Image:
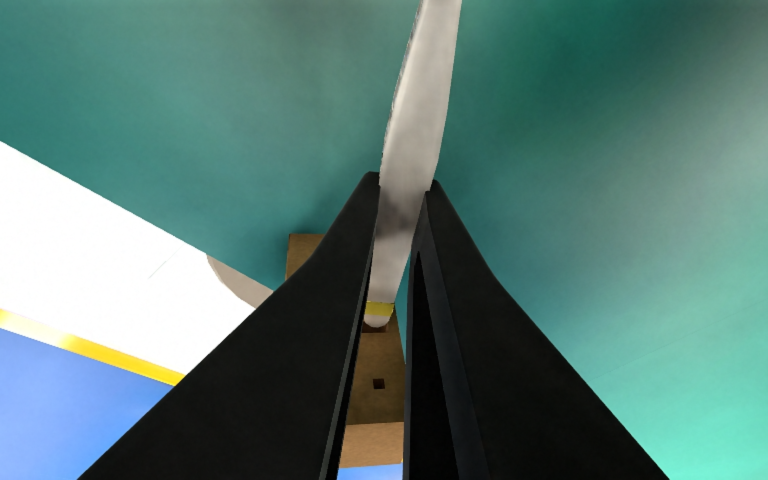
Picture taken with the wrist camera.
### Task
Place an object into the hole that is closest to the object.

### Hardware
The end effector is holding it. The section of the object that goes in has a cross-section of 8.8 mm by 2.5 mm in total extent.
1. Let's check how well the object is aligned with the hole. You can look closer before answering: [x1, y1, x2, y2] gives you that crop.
[300, 240, 430, 370]
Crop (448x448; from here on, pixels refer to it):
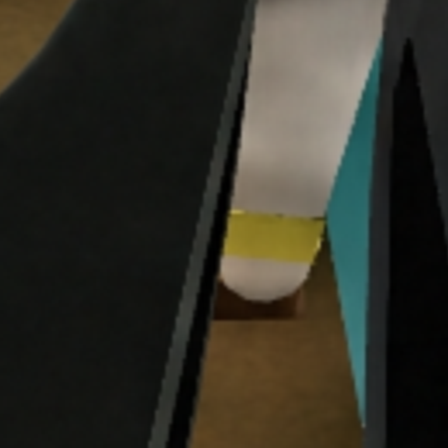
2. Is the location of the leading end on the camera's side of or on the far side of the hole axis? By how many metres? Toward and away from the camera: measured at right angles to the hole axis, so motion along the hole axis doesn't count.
far side, 0.0001 m
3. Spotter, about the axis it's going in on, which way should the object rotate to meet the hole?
Counterclockwise
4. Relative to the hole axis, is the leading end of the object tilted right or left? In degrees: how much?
0°
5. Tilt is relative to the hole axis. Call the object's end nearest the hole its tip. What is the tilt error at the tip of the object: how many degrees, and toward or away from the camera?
15° away from the camera
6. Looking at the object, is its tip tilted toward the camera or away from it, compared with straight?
away
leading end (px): (259, 290)
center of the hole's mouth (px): (249, 299)
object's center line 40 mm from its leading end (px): (296, 76)
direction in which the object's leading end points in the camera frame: [-0.09, 0.56, 0.82]
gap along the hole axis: 0.0015 m
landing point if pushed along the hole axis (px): (257, 300)
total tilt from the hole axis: 15°
